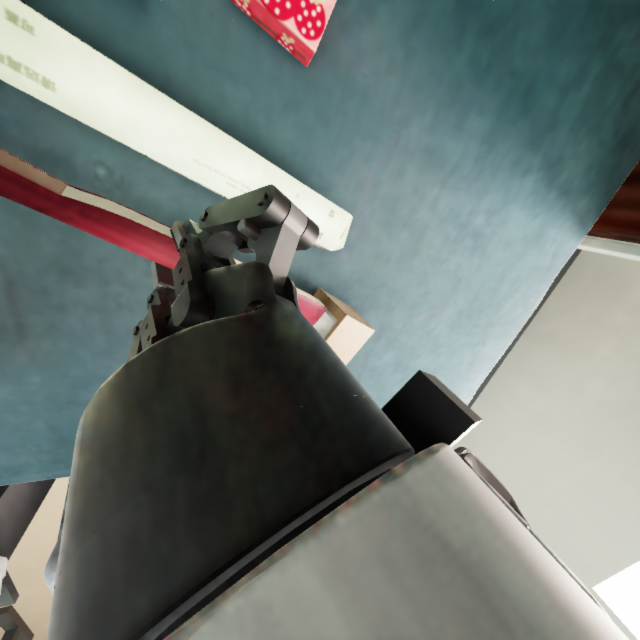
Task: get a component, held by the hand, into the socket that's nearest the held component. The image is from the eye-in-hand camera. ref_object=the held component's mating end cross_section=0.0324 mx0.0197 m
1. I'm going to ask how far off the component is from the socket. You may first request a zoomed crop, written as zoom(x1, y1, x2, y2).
zoom(280, 270, 380, 370)
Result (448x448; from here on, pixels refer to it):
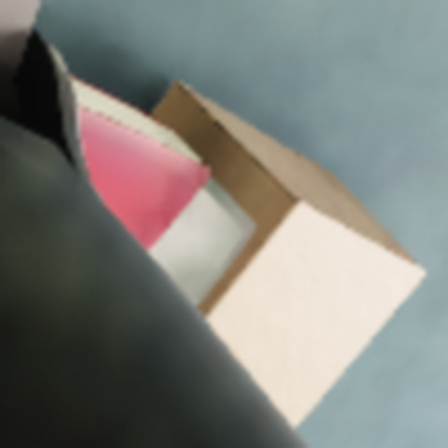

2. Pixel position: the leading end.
x=153, y=201

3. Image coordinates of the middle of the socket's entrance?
x=180, y=262

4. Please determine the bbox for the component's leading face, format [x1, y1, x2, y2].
[96, 129, 214, 274]

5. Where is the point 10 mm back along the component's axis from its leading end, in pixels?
x=127, y=189

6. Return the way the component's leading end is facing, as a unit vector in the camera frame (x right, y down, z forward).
[0.60, 0.27, 0.75]

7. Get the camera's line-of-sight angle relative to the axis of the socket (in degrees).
44.4

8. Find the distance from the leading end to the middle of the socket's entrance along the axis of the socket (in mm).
9.8

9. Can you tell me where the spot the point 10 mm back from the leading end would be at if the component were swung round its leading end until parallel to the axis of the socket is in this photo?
x=126, y=188

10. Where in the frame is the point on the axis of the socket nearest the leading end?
x=154, y=251

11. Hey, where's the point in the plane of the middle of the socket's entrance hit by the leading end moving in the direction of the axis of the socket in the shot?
x=179, y=213

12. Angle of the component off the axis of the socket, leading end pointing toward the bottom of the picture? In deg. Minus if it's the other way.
-0.5

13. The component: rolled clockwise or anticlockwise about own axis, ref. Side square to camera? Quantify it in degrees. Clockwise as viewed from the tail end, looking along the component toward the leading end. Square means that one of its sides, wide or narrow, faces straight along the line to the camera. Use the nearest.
18.7° clockwise

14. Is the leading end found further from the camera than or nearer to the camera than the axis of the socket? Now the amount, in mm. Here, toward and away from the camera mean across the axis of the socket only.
7.6 mm further
